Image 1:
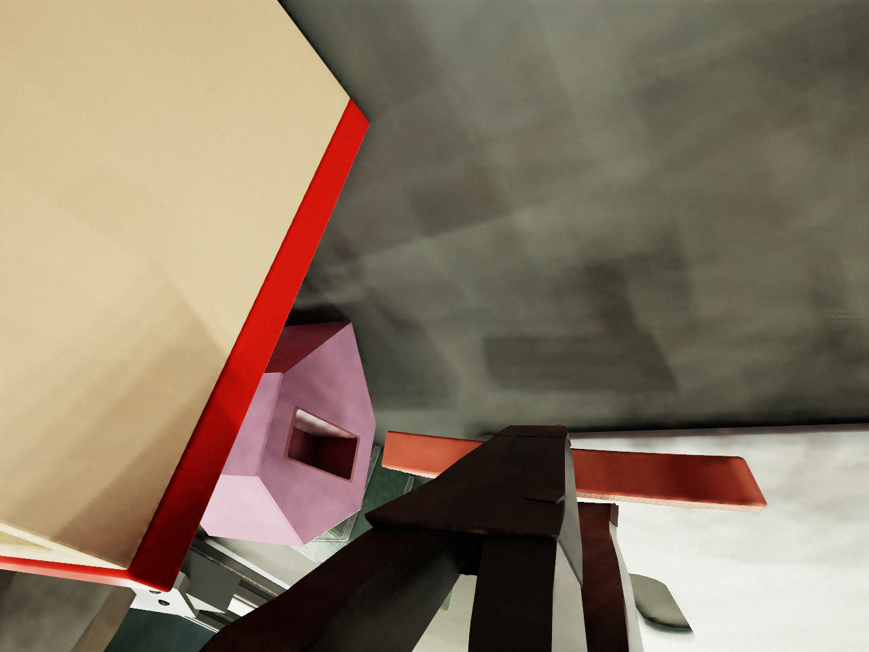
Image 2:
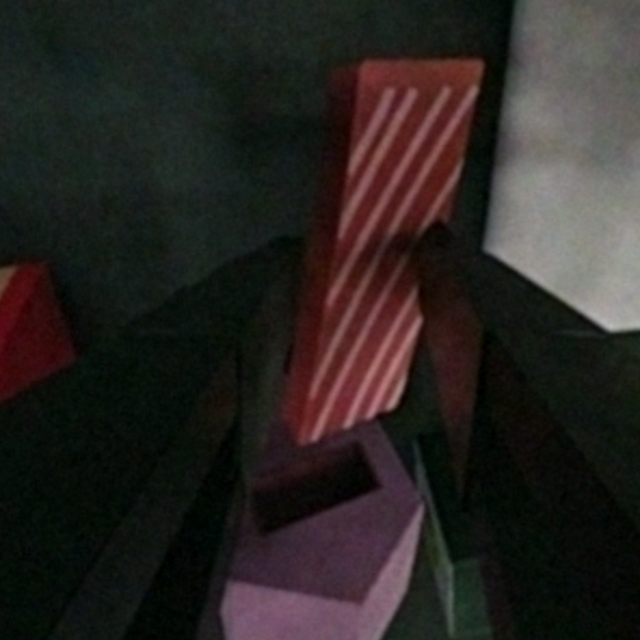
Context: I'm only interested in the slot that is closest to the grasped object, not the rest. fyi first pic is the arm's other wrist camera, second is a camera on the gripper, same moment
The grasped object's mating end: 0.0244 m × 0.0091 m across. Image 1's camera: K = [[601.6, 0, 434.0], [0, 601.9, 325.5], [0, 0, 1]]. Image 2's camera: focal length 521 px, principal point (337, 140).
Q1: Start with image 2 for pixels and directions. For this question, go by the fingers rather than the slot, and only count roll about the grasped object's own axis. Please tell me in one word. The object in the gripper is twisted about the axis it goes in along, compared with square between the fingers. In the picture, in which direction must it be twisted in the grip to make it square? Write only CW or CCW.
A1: CW
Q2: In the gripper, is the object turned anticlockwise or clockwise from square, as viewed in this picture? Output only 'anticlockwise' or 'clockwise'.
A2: anticlockwise
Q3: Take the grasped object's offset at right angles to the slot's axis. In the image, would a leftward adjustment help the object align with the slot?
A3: Yes
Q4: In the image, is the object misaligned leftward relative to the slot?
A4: No
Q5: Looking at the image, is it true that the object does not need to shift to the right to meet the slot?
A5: Yes
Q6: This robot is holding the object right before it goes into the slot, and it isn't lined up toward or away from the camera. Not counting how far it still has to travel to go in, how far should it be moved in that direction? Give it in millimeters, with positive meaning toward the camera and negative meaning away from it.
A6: +2 mm
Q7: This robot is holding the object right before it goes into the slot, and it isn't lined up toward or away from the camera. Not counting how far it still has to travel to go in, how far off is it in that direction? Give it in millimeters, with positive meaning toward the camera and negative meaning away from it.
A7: -2 mm
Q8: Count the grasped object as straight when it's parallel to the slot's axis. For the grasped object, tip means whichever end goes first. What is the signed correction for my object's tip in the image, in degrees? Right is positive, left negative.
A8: 4°
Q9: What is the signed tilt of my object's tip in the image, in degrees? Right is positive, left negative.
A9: -4°
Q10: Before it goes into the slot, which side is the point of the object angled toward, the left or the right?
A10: It's angled toward the left.
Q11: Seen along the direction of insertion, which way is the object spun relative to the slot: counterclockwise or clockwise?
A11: It's spun counterclockwise.
